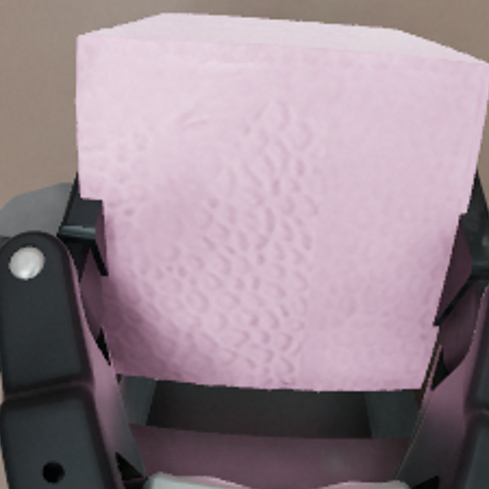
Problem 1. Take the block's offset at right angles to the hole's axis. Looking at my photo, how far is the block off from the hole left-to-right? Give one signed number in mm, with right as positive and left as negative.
-2.6 mm
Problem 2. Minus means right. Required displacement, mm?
-2.6 mm
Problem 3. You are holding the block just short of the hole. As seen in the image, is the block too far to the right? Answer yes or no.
No
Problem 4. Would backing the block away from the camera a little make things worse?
Yes
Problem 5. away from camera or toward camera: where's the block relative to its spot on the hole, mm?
away from camera, 1.4 mm
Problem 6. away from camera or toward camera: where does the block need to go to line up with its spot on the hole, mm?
toward camera, 1.4 mm
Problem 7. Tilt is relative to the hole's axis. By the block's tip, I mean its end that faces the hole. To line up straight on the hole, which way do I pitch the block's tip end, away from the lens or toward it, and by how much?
Away from the lens, 3°
